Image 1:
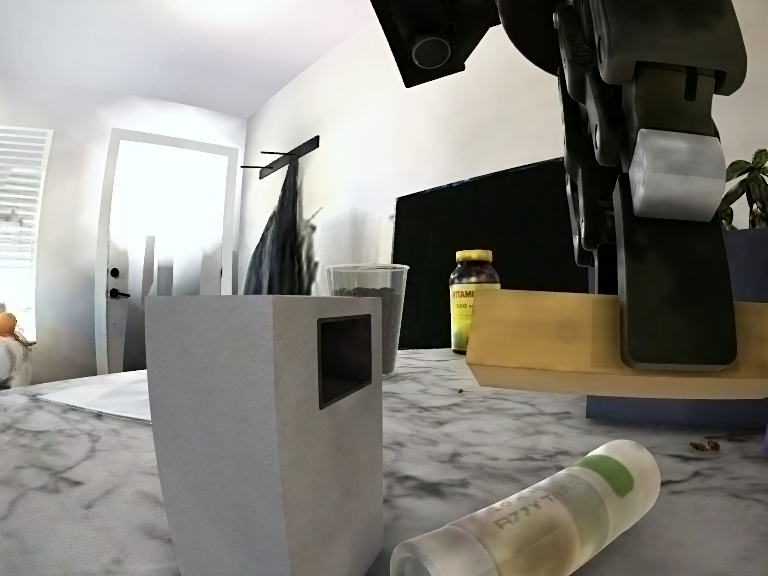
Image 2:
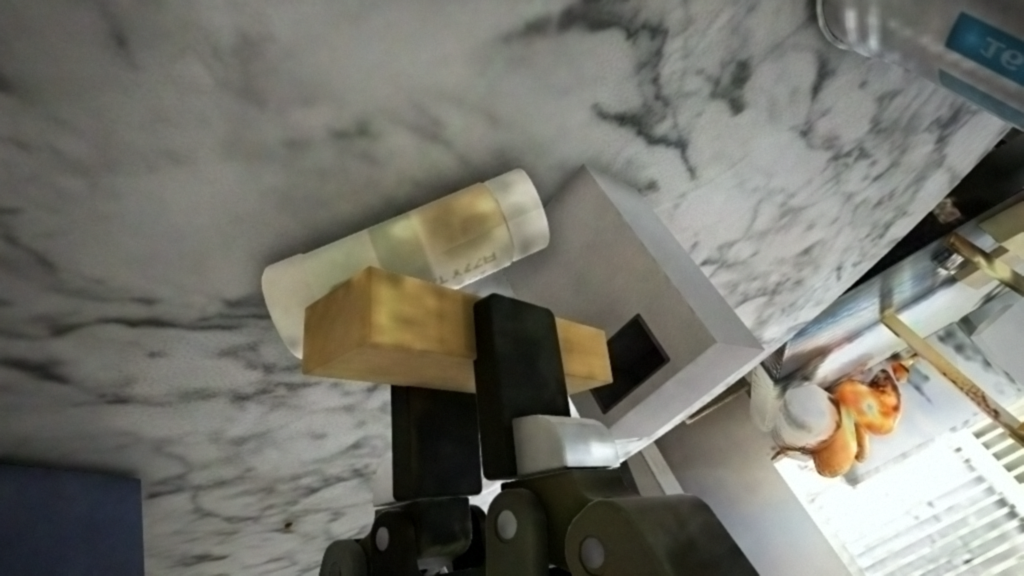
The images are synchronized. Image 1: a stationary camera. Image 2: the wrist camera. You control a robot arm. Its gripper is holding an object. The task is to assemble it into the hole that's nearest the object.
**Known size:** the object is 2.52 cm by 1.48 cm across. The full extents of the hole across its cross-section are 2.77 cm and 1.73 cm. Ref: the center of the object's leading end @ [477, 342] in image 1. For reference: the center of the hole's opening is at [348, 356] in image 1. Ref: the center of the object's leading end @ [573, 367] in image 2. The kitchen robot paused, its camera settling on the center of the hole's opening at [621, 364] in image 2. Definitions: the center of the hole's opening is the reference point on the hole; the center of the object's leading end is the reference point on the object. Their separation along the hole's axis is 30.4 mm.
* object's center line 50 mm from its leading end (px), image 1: [702, 355]
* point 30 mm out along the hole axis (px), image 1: [476, 360]
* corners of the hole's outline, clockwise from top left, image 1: [320, 322], [369, 317], [369, 380], [322, 404]
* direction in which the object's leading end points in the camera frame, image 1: [-0.93, -0.05, 0.37]
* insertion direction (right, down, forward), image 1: [-0.95, 0.02, 0.33]
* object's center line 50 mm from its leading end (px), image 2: [433, 341]
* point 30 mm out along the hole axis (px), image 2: [562, 360]
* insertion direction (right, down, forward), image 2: [0.70, 0.14, 0.70]
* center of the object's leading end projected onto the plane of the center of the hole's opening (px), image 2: [632, 370]
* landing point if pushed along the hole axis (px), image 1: [344, 339]
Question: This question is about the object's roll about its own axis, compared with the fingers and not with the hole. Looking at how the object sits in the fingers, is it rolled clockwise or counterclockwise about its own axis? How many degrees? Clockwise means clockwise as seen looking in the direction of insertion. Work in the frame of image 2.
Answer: clockwise, 1°
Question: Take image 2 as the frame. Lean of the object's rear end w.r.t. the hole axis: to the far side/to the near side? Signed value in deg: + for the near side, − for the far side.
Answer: 0
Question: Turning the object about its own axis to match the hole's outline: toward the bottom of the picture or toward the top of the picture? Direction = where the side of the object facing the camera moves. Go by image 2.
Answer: up
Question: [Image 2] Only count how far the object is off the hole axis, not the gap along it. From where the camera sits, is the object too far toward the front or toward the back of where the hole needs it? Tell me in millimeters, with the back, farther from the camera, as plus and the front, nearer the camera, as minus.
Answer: -4 mm
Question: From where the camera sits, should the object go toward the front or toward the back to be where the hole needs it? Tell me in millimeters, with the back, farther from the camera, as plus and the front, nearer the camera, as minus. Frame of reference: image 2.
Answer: +4 mm
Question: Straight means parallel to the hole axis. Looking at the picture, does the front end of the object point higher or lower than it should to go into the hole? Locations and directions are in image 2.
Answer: lower
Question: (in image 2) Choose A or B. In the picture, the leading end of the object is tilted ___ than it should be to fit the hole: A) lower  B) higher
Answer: A
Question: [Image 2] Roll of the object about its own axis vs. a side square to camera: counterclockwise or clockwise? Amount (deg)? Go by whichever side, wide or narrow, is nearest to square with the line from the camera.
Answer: counterclockwise, 23°
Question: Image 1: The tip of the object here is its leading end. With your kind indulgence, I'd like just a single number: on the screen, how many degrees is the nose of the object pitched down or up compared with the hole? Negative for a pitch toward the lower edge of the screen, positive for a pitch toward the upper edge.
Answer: +4°
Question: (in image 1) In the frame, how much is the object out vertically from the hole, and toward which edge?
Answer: 4 mm, toward the top edge
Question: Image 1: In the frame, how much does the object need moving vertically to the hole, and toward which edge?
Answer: 4 mm, toward the bottom edge
